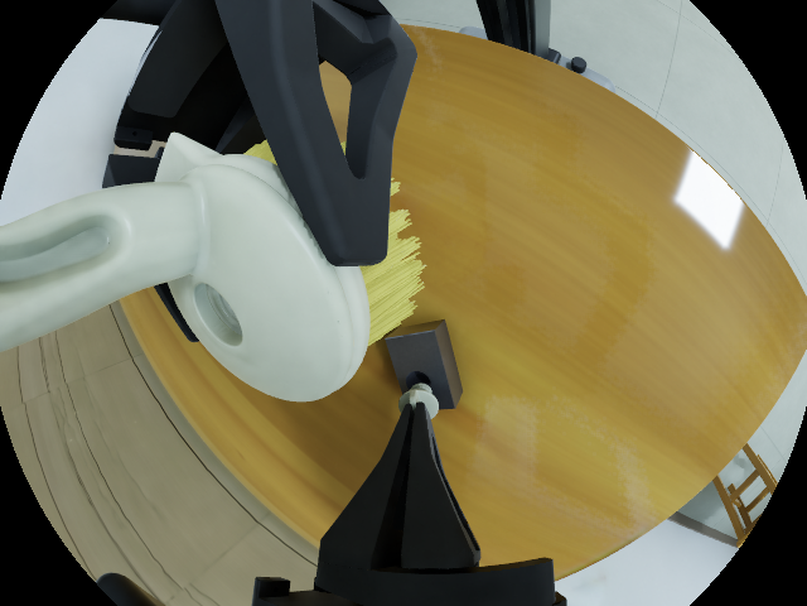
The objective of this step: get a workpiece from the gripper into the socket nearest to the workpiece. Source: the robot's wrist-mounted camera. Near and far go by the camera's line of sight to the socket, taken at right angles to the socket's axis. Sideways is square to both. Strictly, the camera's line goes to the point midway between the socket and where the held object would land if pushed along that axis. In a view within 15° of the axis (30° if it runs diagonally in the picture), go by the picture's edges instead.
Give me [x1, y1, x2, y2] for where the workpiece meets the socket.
[370, 330, 500, 460]
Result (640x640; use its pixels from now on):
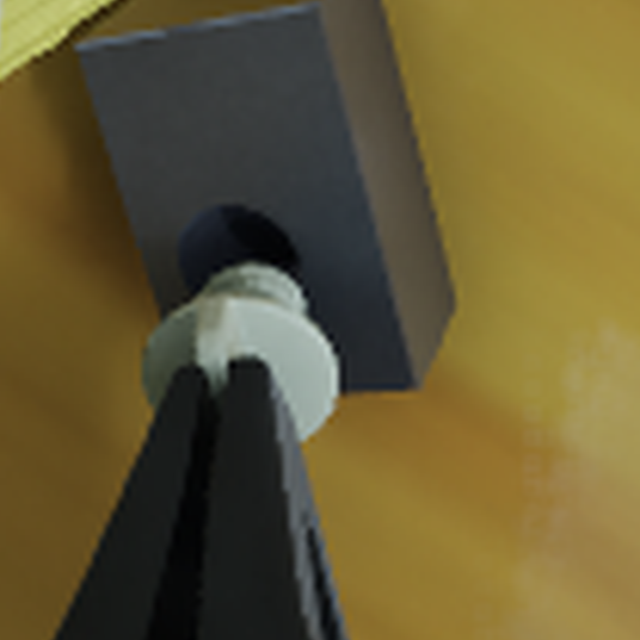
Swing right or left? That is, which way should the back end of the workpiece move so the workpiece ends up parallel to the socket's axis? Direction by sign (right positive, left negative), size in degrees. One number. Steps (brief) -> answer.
Leading end at (254, 301)
10 mm back along its center line: (245, 351)
If it were straight, that would be at (221, 346)
The difference has a component of 21.9 px right
At about 9.45 px/mm, that's 21.9 / 9.45 = 2.3 mm
Its back end leans asin(2.3 / 10) = 13° that way, so its leading end points left
Answer: -13
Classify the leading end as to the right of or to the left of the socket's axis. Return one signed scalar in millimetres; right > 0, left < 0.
3.8
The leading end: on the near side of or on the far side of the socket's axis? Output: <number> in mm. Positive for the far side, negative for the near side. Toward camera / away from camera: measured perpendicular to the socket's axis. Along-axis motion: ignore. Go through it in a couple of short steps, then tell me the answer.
Leading end at (254, 301), socket at (238, 264)
Gap along the axis ≈ 1.6 mm
Pushed straight in, it lands at (258, 294)
Its miss has a component of 12.3 px to the far side
Scale that way ≈ 7.26 px/mm
Offset = 12.3 / 7.26 = 1.7 mm
Answer: 1.7
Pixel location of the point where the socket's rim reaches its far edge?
(207, 307)
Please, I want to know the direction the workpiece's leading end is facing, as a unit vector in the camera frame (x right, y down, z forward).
[0.14, -0.26, 0.96]
